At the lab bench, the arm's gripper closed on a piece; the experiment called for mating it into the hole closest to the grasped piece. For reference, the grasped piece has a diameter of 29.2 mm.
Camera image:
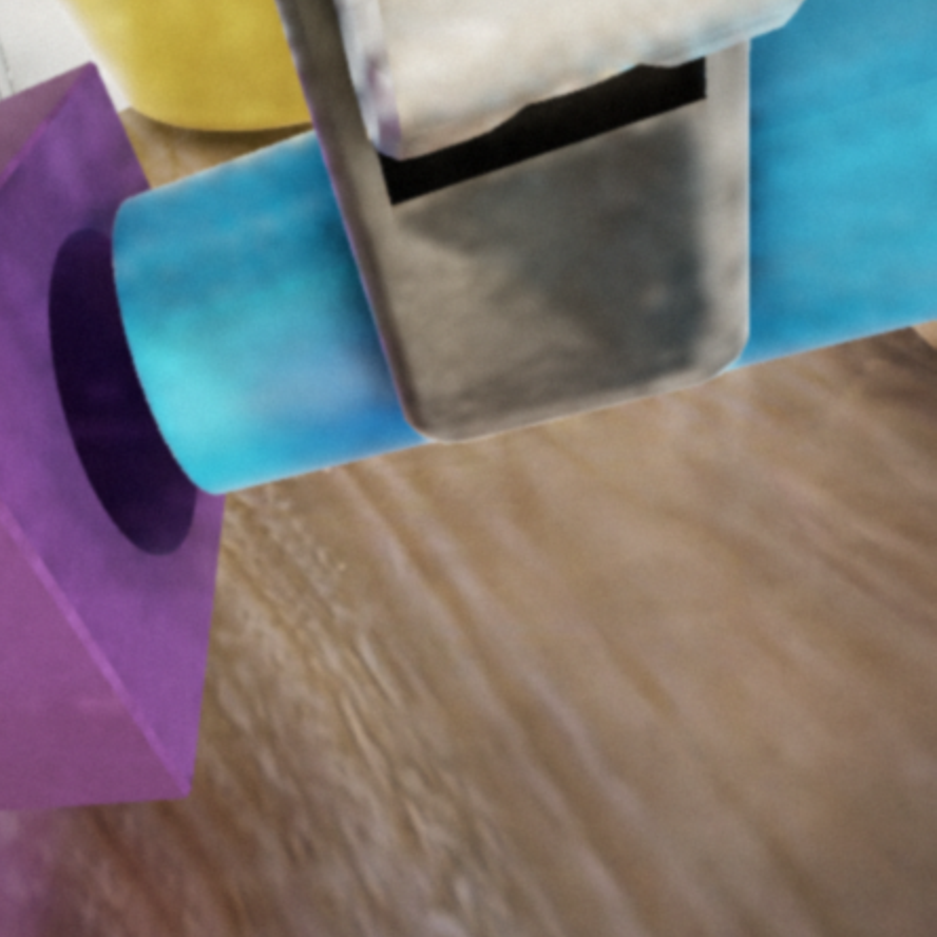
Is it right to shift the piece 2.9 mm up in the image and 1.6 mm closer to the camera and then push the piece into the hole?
No. That move goes the wrong way. Swing the piece's rear end 4° closer to the camera, pivoting on its leading end. Shift the piece 2.9 mm down in the image and 1.6 mm closer to the camera. Then push it straight in.
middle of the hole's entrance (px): [133, 388]
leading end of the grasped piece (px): [173, 346]
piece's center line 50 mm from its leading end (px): [770, 163]
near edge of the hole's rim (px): [63, 410]
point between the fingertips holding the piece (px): [502, 279]
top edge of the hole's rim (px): [90, 228]
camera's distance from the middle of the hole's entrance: 8.1 cm
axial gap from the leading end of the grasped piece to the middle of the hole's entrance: 4.5 mm
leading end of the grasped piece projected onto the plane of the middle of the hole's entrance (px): [131, 358]
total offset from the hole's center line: 3.3 mm
